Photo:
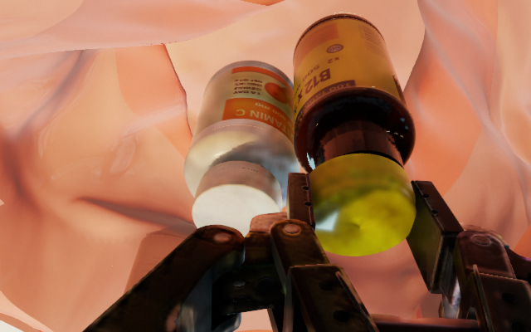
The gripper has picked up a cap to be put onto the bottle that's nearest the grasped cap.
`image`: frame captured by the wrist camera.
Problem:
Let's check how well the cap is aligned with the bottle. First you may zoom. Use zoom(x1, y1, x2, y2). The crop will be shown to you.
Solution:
zoom(250, 120, 440, 310)
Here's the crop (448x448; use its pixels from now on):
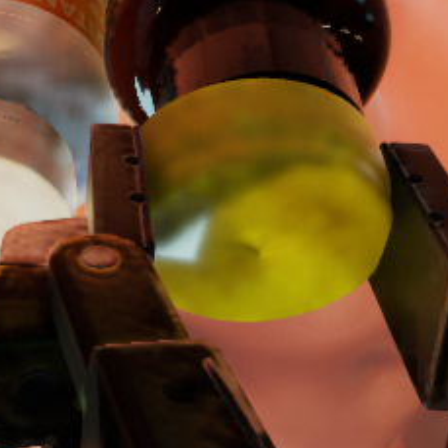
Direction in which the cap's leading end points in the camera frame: [0.03, -0.69, 0.72]
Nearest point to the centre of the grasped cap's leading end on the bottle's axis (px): [265, 167]
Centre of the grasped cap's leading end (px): [247, 173]
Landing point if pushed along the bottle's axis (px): [245, 160]
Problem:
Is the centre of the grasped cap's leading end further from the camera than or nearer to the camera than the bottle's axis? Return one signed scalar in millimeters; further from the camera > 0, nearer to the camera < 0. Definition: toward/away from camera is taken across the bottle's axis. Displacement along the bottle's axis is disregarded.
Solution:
0.7
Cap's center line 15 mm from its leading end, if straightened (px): [258, 244]
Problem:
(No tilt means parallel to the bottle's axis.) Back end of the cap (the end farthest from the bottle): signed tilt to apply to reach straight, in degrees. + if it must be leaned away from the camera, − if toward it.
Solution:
-4.2°
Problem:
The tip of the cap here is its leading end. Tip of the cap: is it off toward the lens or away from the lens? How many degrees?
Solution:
Toward the lens, 4.2°
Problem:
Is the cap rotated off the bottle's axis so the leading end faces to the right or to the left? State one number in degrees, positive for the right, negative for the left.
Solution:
0.0
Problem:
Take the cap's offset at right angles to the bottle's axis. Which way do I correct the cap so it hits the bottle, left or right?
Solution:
right
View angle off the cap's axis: 47.6°
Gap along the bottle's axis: 3.2 mm
